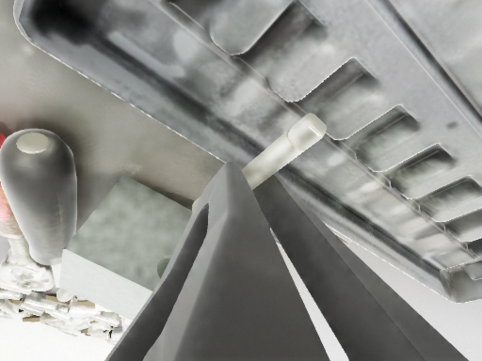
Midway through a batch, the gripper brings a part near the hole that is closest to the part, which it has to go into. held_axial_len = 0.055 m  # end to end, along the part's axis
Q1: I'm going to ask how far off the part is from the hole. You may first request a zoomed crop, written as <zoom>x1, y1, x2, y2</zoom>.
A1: <zoom>100, 110, 330, 340</zoom>
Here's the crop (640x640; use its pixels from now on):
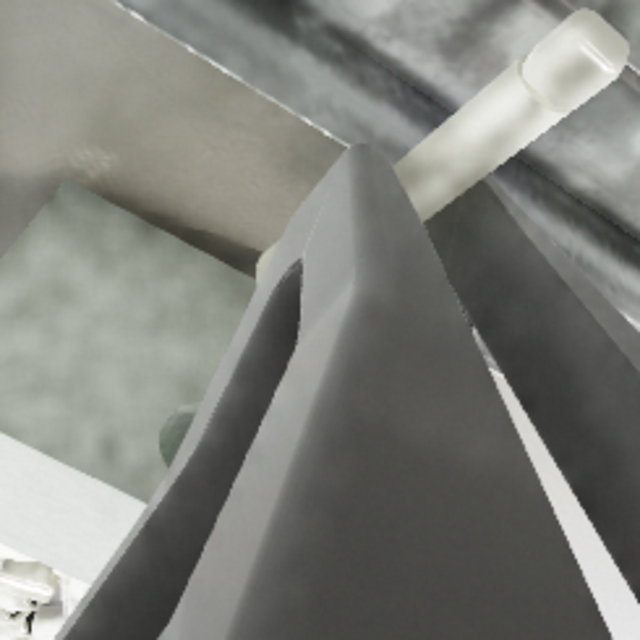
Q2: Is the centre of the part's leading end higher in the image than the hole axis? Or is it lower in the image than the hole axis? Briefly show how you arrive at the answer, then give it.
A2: Leading end at [290, 288], hole at [211, 446]
Gap along the axis ≈ 31.0 mm
Pushed straight in, it lands at [219, 391]
Its miss has a component of 55.3 px up in the image
Scale that way ≈ 6.28 px/mm
Offset = 55.3 / 6.28 = 8.8 mm
Answer: Higher
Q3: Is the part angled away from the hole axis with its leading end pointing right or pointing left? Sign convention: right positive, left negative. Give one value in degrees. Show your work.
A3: Leading end at [290, 288]
50 mm back along its center line: [551, 69]
If it were straight, that would be at [487, 4]
The difference has a component of 67.5 px right
At about 10.3 px/mm, that's 67.5 / 10.3 = 6.6 mm
Its tail end leans asin(6.6 / 50) = 8° that way, so its leading end points left
Answer: -8
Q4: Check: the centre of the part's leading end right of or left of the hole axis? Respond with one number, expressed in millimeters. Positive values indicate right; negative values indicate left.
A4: 0.0
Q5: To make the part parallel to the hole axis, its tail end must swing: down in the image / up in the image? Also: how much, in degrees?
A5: Up, 6°
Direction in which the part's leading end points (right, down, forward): [-0.54, 0.46, 0.70]
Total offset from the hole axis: 8.8 mm
